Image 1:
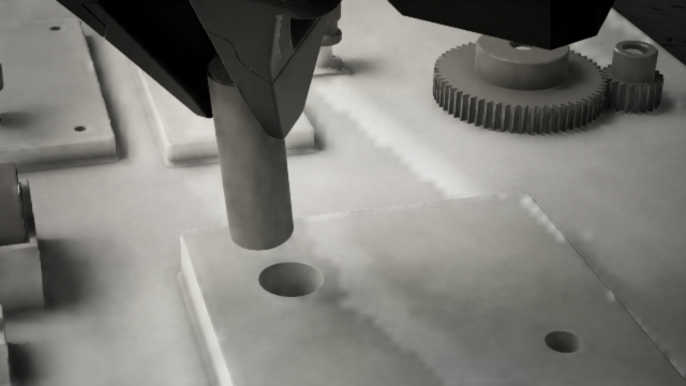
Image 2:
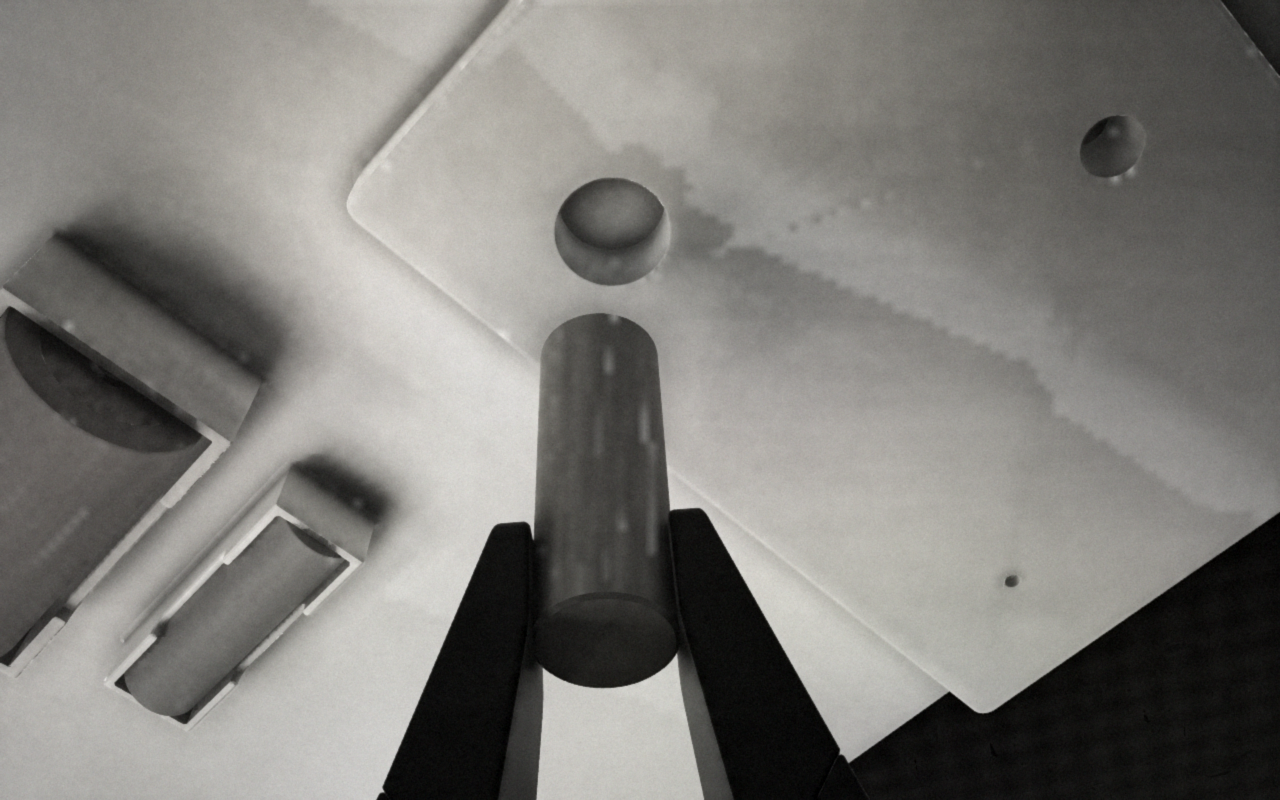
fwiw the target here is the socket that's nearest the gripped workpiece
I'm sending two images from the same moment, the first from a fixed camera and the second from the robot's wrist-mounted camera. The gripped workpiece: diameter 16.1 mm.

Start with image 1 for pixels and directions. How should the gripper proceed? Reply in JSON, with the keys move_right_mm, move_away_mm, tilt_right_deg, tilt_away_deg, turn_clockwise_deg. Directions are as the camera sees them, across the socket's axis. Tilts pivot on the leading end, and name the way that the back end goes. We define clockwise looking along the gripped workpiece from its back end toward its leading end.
{"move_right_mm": 7.5, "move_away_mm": 7.7, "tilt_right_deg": 5, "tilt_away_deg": 9, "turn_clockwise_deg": 0}

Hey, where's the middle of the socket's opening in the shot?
(291, 278)

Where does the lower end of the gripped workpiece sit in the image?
(261, 231)

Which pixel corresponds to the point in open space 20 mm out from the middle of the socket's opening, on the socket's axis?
(291, 212)

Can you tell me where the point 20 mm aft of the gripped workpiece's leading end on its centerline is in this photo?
(254, 167)

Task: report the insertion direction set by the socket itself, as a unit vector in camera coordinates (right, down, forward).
[-0.03, 0.87, 0.48]

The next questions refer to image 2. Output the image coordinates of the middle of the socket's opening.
(612, 233)

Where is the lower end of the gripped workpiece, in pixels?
(599, 358)

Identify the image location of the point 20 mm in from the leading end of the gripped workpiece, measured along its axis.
(601, 457)

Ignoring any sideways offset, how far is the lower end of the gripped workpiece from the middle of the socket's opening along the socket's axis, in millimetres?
19.2 mm

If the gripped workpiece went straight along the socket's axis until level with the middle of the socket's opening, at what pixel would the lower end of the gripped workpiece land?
(599, 298)

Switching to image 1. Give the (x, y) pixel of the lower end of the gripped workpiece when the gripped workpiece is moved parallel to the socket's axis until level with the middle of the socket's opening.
(262, 295)

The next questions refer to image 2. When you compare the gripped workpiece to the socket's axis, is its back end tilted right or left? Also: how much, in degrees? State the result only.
1 degree right

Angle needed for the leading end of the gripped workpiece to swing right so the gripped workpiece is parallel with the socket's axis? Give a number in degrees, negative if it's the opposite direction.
1
